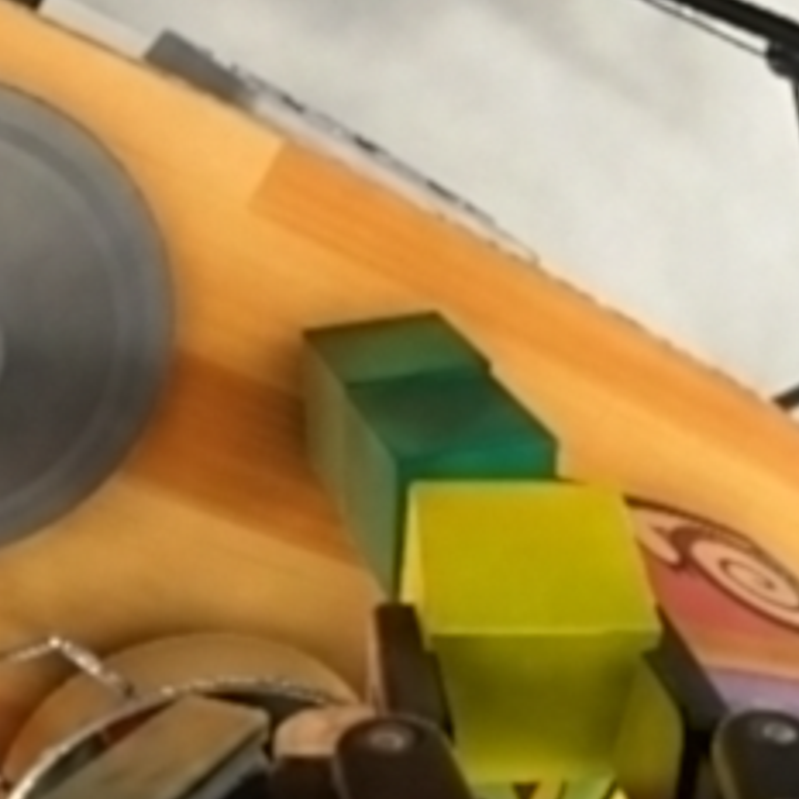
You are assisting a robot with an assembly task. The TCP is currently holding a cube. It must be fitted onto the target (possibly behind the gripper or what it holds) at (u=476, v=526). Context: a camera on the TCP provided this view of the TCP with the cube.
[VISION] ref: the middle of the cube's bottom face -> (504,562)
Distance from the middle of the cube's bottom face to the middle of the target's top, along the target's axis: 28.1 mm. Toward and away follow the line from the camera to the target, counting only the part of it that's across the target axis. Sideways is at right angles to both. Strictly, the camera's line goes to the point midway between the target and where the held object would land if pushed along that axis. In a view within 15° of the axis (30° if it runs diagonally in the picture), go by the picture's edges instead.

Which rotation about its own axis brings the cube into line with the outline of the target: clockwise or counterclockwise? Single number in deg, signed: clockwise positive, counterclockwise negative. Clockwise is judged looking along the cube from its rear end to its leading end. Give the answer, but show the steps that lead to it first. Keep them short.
Across its leading end, its midline runs from (404,561) to (601,562)
Matched to the target, that would run from (404,561) to (601,562)
So it's rolled about 0°
Final answer: 0
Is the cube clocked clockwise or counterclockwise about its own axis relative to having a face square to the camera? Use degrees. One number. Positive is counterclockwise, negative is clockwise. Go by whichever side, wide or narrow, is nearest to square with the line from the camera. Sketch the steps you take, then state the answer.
Across its leading end, its midline runs from (404,561) to (601,562)
Square to the camera, that would run from (406,579) to (602,544)
So it's rolled about 14° clockwise
Final answer: -14
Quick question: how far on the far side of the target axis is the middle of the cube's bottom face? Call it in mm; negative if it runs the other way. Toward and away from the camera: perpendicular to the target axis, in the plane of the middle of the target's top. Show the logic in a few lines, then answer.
Leading end at (504,562), target at (476,526)
Gap along the axis ≈ 28.1 mm
Pushed straight on, it lands at (436,474)
Its miss has a component of 65.5 px towards the camera
Scale that way ≈ 4.88 px/mm
Offset = 65.5 / 4.88 = 13.4 mm
Final answer: -13.4
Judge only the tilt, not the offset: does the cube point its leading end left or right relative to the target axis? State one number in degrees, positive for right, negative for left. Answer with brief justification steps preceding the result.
Leading end at (504,562)
20 mm back along its center line: (522,664)
If it were straight, that would be at (563,638)
The difference has a component of 48.7 px left
At about 7.56 px/mm, that's 48.7 / 7.56 = 6.4 mm
Its rear end leans asin(6.4 / 20) = 19° that way, so its leading end points right
Final answer: 19
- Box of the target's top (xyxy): [391, 438, 563, 612]
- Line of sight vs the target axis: 38 deg
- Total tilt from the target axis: 19 deg
